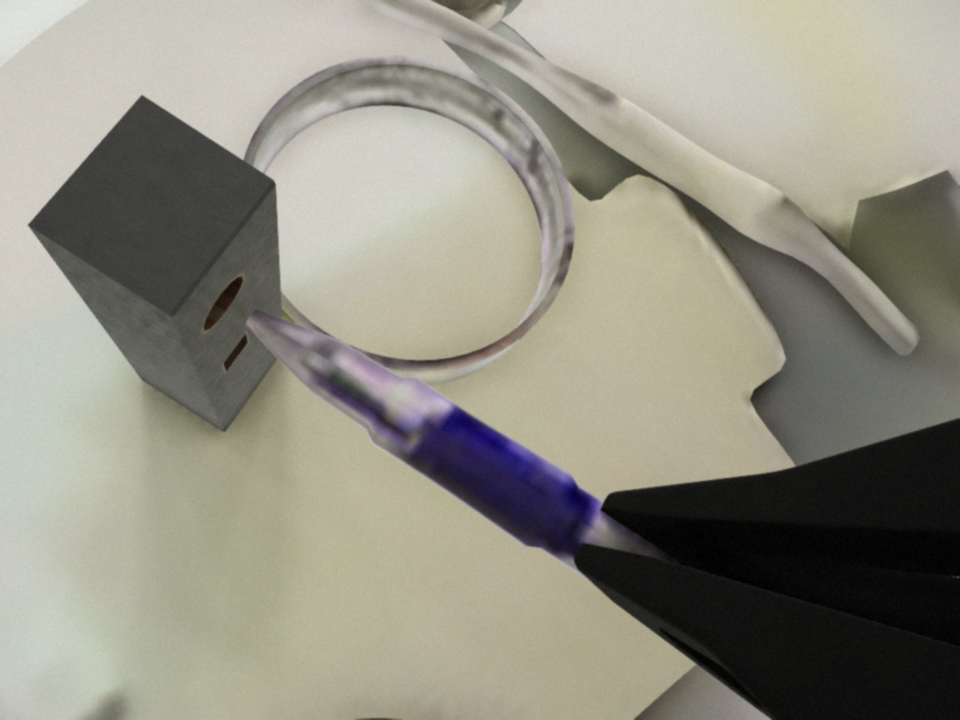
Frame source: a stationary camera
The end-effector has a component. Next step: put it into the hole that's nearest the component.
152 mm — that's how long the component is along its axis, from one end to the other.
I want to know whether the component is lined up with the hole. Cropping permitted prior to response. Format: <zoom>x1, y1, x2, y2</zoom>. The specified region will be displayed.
<zoom>120, 120, 450, 450</zoom>
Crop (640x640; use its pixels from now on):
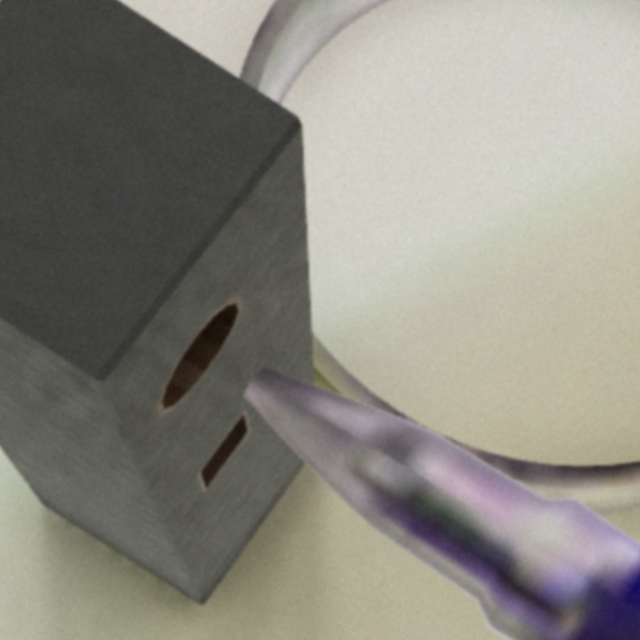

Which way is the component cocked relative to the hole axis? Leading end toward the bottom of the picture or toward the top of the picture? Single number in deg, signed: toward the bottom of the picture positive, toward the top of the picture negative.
0

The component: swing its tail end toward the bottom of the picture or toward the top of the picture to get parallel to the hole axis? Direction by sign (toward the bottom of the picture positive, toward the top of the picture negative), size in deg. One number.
0

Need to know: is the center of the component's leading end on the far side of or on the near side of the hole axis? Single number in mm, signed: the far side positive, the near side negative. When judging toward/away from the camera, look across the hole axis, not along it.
-3.1

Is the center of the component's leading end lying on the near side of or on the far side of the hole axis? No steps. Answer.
Near side
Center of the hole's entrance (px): (200,356)
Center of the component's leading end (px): (253,381)
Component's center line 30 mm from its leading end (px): (573,587)
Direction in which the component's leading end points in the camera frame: [-0.84, -0.54, -0.04]
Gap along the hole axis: 5.3 mm
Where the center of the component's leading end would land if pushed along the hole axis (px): (196,345)
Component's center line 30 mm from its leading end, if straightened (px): (573,586)
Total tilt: 0 degrees
